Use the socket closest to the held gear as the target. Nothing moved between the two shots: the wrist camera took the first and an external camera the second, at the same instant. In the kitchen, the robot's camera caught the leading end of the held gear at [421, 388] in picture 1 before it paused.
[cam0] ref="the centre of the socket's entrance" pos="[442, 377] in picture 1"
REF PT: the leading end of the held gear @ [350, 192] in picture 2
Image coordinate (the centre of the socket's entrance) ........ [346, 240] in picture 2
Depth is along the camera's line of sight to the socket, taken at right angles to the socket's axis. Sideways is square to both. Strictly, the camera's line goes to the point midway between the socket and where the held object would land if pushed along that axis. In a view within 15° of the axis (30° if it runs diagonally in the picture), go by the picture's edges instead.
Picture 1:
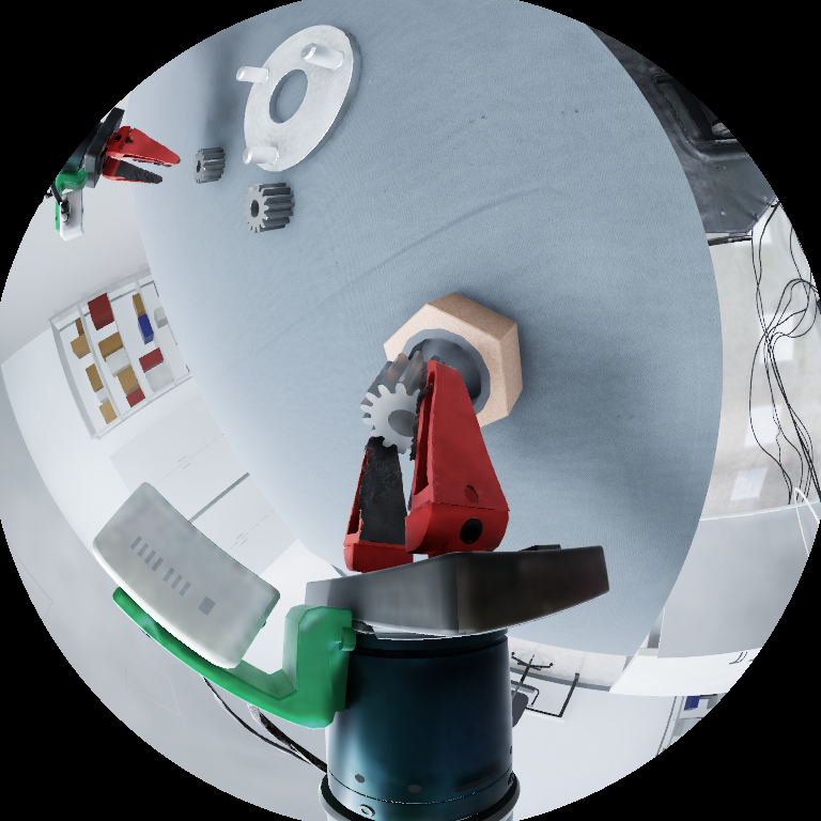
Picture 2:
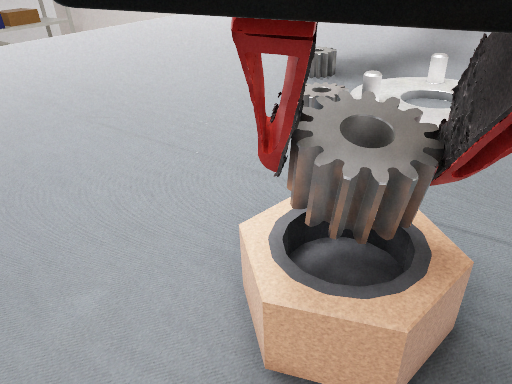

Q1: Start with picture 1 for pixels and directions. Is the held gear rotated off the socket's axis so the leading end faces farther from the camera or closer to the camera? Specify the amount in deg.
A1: 6° farther

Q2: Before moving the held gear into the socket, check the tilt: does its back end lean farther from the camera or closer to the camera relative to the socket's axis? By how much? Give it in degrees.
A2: 6° closer

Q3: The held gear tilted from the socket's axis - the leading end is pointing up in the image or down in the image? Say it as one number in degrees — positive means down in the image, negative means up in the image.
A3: -15

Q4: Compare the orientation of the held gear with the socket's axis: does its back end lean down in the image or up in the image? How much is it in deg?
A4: 15° down
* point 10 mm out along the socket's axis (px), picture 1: [433, 385]
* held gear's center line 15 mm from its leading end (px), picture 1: [412, 408]
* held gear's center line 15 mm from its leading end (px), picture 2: [359, 158]
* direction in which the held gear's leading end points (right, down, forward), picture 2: [-0.01, 0.69, 0.73]
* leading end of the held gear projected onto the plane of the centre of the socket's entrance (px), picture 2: [346, 235]
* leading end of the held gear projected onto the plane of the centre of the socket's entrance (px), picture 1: [438, 373]
